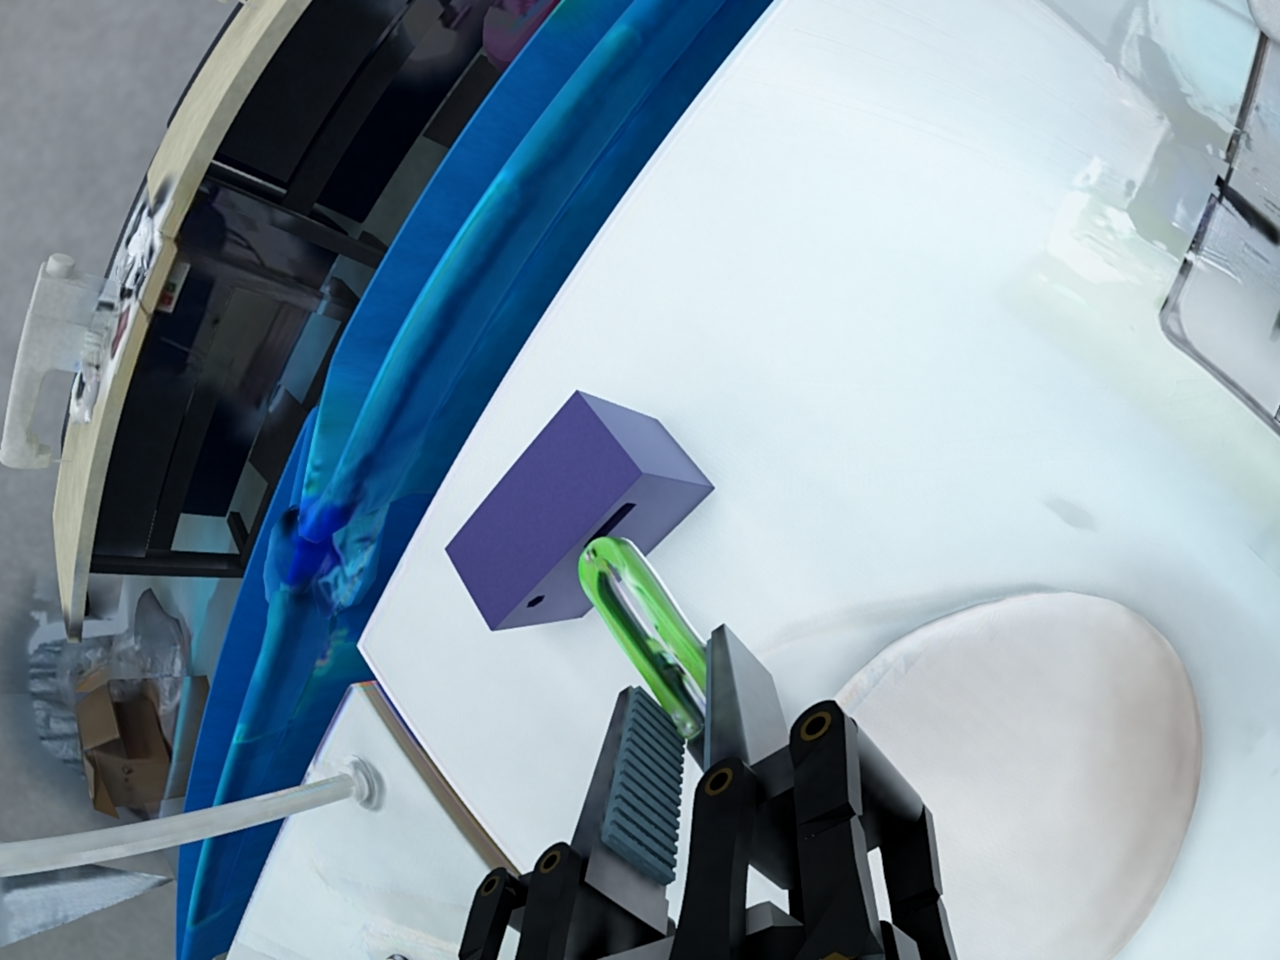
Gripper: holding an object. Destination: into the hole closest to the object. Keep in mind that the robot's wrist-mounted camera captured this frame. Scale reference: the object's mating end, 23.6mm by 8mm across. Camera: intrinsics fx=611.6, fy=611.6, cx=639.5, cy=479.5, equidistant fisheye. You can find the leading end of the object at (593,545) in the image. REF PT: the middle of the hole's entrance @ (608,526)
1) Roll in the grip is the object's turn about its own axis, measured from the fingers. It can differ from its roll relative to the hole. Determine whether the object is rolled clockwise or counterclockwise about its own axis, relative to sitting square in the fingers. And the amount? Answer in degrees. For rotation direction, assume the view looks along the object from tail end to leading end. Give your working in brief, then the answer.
Across its leading end, its midline runs from (583,556) to (603,534)
Square in the fingers, that would run from (581,556) to (605,534)
So it's rolled about 10° counterclockwise
Answer: Counterclockwise, 10°
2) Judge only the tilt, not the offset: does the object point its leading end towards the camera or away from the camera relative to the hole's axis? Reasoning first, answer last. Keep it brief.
If it were straight, the object would be seen about 69° from end-on
It's seen about 66° from end-on
Its tail end leans 69 - 66 = 3° towards the camera, so its leading end points away from the camera
Answer: Away
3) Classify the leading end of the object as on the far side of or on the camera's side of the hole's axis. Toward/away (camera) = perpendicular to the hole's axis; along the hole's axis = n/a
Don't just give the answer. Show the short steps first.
Leading end at (593,545), hole at (608,526)
Gap along the axis ≈ 6.3 mm
Pushed straight in, it lands at (583,531)
Its miss has a component of 11.1 px towards the camera
Scale that way ≈ 1.13 px/mm
Offset = 11.1 / 1.13 = 9.8 mm
Answer: Camera's side
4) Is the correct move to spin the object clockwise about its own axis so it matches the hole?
Yes
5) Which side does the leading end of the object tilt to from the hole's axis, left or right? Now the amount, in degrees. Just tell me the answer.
Right, 1°
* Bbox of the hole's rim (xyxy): [584, 502, 635, 548]
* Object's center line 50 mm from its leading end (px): (678,671)
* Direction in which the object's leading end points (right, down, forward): [-0.54, -0.71, 0.45]
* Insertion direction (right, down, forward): [-0.56, -0.72, 0.40]
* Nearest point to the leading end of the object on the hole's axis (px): (618,540)
